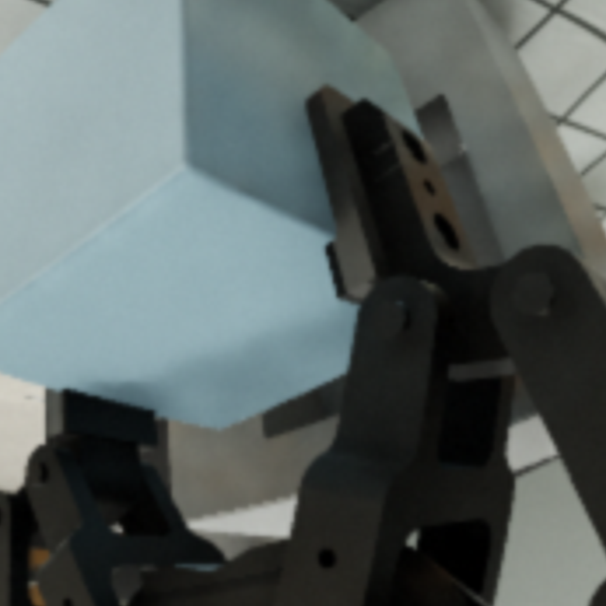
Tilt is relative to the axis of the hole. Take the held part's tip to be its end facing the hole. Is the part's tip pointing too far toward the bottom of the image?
No
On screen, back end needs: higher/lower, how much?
Higher, 3°
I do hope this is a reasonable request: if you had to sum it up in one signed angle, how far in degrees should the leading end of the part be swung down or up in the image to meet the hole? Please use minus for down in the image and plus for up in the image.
-3°
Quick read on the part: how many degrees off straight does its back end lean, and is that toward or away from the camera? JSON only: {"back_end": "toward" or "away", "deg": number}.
{"back_end": "away", "deg": 2}
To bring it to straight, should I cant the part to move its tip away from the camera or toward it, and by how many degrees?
Tip away from the camera, 2°
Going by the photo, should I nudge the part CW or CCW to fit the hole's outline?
Nudge it 2° CW.
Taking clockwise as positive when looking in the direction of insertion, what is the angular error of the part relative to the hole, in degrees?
-2°
